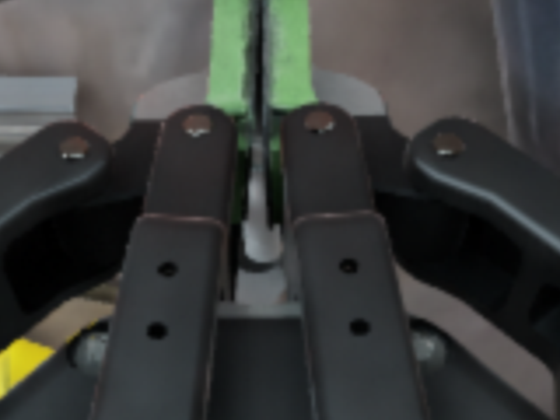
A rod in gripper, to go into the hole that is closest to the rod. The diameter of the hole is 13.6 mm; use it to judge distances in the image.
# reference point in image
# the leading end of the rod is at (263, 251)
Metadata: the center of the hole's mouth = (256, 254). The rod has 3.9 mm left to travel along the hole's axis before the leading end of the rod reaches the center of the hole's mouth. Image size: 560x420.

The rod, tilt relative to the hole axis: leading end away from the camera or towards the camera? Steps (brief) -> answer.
If it were straight, the rod would be seen about 43° from end-on
It's seen about 37° from end-on
Its back end leans 43 - 37 = 6° towards the camera, so its leading end points away from the camera
So: away

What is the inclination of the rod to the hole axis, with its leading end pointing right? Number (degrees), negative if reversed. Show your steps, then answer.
Leading end at (263, 251)
50 mm back along its center line: (261, 118)
If it were straight, that would be at (274, 102)
The difference has a component of 11.4 px left
At about 4.49 px/mm, that's 11.4 / 4.49 = 2.5 mm
Its back end leans asin(2.5 / 50) = 3° that way, so its leading end points right
So: 3

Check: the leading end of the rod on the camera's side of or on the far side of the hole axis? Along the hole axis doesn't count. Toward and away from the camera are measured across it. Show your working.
Leading end at (263, 251), hole at (256, 254)
Gap along the axis ≈ 3.9 mm
Pushed straight in, it lands at (263, 261)
Its miss has a component of 6.4 px towards the camera
Scale that way ≈ 2.64 px/mm
Offset = 6.4 / 2.64 = 2.4 mm
So: camera's side

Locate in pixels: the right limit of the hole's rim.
(282, 256)
